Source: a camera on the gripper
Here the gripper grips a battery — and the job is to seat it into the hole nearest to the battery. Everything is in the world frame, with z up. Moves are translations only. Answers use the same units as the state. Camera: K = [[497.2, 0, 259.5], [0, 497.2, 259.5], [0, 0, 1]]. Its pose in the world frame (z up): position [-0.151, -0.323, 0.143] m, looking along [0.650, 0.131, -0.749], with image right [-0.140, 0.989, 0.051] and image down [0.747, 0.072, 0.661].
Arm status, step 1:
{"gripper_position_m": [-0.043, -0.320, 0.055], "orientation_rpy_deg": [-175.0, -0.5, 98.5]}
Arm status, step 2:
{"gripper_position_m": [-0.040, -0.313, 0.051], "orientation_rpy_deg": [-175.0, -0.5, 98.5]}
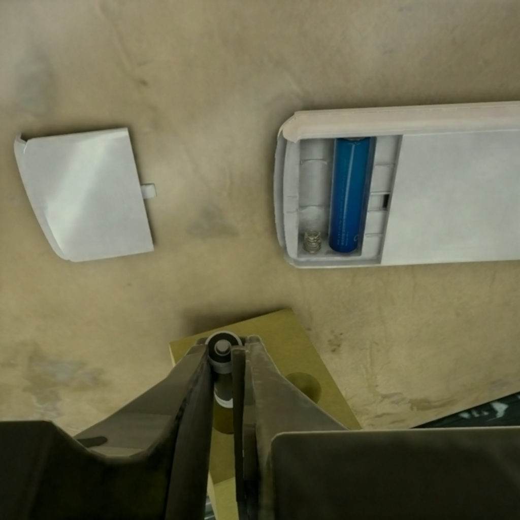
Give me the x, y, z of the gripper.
[-0.040, -0.313, 0.051]

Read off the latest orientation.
[-175.0, -0.5, 98.5]

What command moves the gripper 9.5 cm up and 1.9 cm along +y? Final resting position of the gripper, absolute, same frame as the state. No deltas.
[-0.040, -0.294, 0.146]
